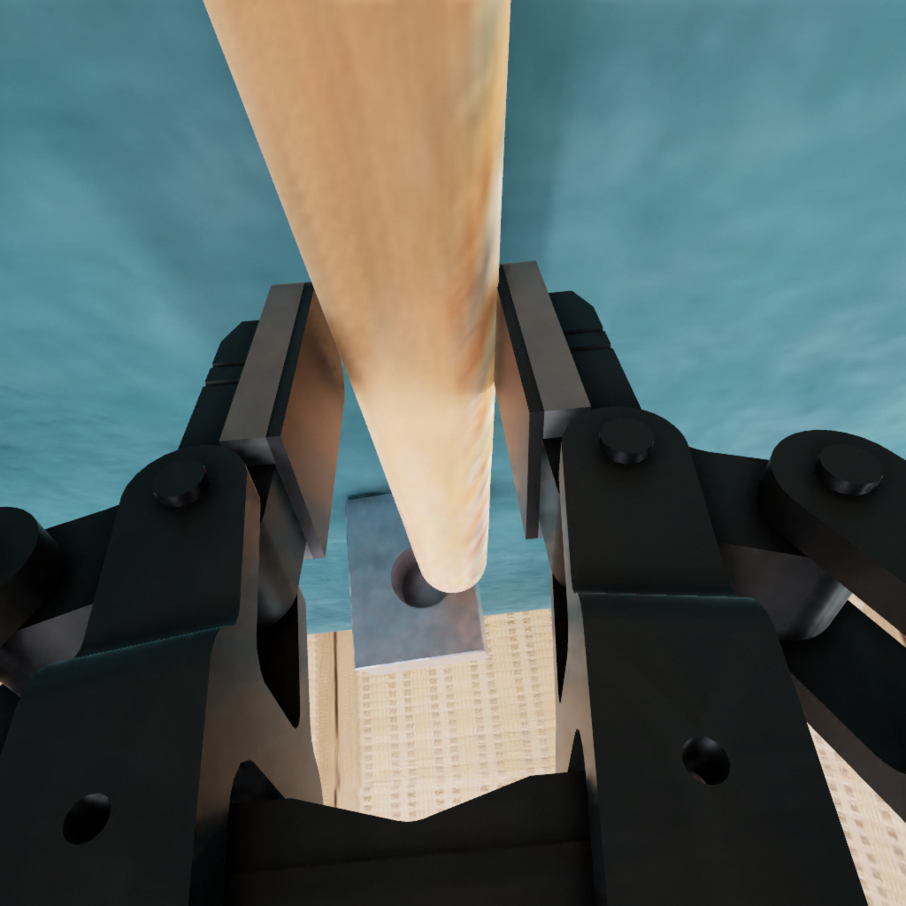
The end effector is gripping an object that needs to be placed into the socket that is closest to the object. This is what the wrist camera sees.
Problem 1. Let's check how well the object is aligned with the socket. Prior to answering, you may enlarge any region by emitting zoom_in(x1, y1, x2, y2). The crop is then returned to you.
zoom_in(340, 430, 580, 670)
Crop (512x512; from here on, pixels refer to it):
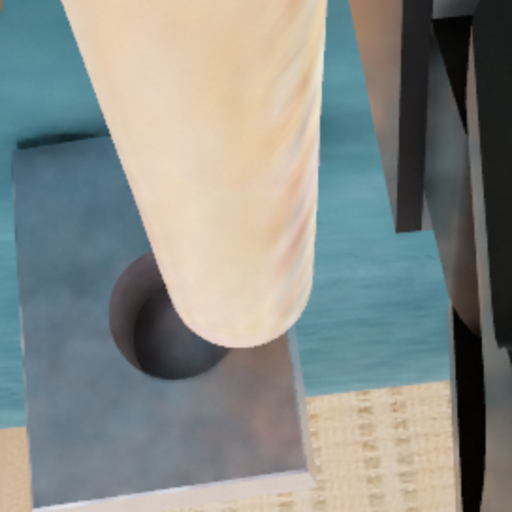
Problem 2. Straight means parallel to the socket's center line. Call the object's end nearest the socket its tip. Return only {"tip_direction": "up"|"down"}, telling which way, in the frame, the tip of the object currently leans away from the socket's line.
{"tip_direction": "down"}
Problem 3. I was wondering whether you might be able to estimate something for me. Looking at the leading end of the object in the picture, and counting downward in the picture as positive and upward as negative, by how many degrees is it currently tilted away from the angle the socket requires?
+2°
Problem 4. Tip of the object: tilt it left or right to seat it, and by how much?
Right by 4°
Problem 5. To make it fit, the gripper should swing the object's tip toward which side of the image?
Right
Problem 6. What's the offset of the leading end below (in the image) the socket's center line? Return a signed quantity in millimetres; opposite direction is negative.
0
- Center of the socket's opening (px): [175, 309]
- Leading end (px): [240, 276]
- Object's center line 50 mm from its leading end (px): [225, 190]
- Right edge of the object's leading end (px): [312, 276]
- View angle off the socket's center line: 14 degrees
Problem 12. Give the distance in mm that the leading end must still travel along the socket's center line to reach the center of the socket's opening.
Unclear from nearly end-on: roughly 15 to 42 mm. A look from the side would settle it.
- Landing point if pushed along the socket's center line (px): [256, 310]
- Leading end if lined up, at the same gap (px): [150, 276]
